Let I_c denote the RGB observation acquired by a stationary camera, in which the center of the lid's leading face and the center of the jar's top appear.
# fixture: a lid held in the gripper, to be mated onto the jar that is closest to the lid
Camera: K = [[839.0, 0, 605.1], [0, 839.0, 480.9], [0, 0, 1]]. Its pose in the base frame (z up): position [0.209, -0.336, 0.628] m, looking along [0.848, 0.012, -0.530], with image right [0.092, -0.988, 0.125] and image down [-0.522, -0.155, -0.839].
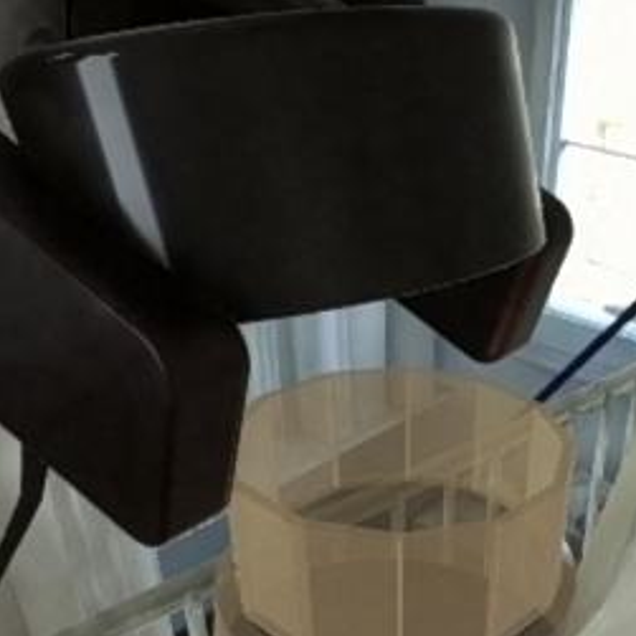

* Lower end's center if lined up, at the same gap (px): (402,286)
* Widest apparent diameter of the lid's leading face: 467 px
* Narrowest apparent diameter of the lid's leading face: 66 px
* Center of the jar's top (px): (402,437)
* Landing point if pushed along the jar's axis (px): (336,422)
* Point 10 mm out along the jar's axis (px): (402,354)
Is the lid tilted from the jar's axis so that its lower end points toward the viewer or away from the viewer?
Toward
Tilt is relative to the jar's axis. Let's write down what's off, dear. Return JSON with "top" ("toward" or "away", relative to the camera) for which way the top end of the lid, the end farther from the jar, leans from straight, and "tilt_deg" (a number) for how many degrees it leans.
{"top": "away", "tilt_deg": 11}
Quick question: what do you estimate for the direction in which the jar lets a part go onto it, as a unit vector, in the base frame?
[0.00, 0.00, -1.00]
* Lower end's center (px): (328,271)
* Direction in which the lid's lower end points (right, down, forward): [0.12, 0.90, 0.41]
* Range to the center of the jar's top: 9.5 cm
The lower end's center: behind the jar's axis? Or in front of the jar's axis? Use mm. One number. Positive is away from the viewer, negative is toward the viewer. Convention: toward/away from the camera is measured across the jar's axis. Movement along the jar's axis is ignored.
3
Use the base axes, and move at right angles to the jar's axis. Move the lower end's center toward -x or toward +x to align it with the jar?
-x
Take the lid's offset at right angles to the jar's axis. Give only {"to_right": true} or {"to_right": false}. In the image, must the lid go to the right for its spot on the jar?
{"to_right": true}
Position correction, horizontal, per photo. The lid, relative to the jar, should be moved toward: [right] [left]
Right
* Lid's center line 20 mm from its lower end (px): (272,48)
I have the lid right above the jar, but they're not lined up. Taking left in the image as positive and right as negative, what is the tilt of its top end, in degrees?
12°
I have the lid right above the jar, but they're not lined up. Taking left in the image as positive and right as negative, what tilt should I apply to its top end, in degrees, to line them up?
-12°
